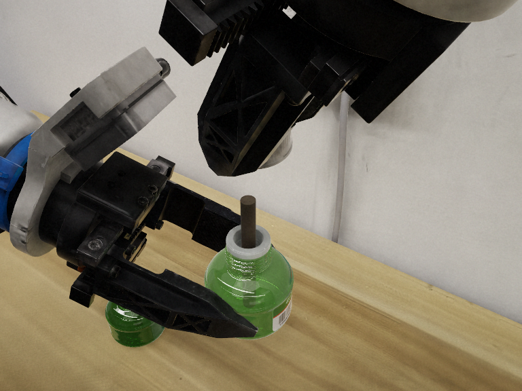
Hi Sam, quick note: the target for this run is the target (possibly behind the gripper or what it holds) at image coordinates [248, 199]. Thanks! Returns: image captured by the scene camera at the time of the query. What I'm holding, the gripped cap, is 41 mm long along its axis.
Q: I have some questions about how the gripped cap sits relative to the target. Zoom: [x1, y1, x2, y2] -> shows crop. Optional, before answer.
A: [190, 100, 320, 230]
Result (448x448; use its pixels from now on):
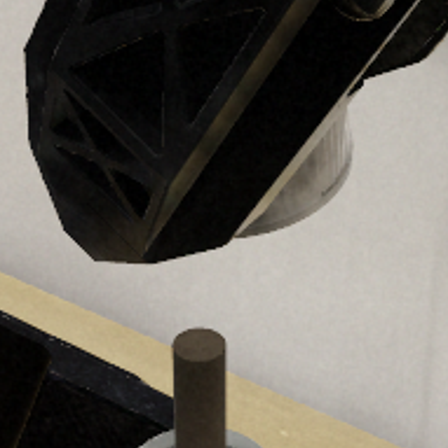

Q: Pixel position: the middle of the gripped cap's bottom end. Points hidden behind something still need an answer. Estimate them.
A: (231, 159)

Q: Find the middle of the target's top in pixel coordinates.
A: (199, 342)

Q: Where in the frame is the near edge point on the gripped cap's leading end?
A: (234, 240)

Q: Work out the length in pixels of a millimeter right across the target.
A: 7.8

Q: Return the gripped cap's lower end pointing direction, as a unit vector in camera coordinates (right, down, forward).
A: [0.08, 0.71, 0.70]

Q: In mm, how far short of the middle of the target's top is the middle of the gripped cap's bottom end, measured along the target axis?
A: 29.2 mm

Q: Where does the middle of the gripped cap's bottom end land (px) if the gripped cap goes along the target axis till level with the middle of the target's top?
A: (230, 355)

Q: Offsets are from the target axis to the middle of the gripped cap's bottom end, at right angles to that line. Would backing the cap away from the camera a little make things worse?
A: No

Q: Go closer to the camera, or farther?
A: Farther.

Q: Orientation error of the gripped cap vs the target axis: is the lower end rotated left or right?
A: right

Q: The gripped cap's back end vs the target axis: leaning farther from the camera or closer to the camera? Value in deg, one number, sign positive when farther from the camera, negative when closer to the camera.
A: -7

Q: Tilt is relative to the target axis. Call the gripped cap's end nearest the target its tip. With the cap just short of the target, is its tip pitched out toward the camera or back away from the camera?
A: Back away from the camera
